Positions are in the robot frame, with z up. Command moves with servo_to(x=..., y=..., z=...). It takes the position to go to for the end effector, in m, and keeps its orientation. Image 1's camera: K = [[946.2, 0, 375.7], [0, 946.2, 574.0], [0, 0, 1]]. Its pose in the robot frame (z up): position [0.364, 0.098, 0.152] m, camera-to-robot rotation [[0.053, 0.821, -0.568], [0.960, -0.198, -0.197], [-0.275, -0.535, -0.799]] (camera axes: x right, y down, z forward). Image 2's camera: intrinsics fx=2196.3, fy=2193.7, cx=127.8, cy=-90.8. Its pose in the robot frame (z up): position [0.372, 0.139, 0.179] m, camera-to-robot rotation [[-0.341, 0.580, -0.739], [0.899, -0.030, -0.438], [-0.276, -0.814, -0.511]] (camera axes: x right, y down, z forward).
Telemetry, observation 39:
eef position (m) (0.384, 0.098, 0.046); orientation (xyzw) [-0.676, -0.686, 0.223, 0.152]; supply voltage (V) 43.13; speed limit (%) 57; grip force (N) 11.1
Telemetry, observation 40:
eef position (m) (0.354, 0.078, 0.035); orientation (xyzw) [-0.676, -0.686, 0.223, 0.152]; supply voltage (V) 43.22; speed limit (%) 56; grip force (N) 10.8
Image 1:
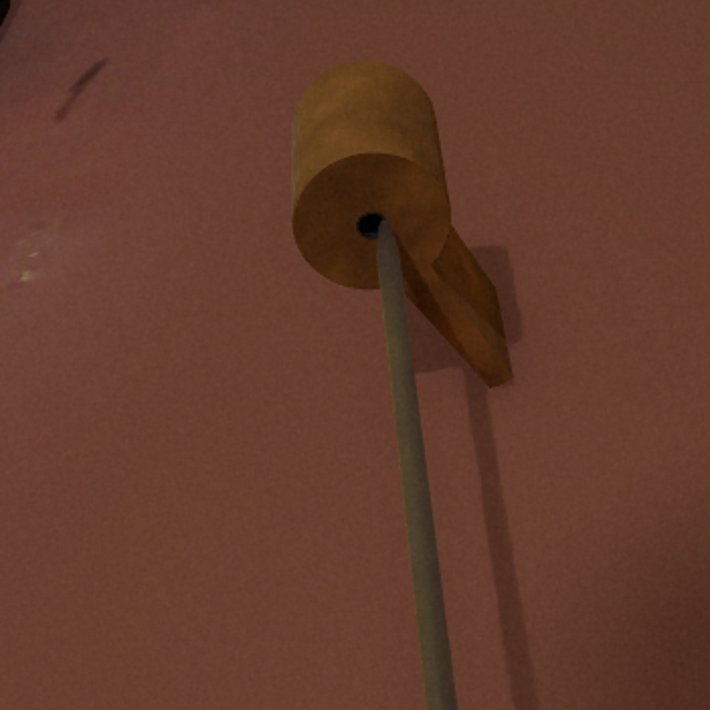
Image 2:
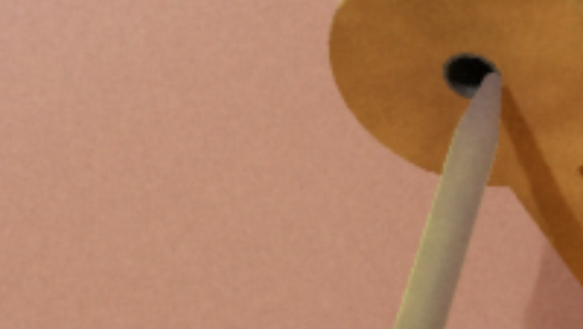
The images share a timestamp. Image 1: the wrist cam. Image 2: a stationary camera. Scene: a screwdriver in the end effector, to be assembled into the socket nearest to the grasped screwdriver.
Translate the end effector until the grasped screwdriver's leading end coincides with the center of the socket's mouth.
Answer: servo_to(x=0.354, y=0.076, z=0.035)
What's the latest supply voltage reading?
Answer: 43.22 V
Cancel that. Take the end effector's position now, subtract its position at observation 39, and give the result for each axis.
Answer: (-0.030, -0.020, -0.011)
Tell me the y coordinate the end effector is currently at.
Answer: 0.078 m
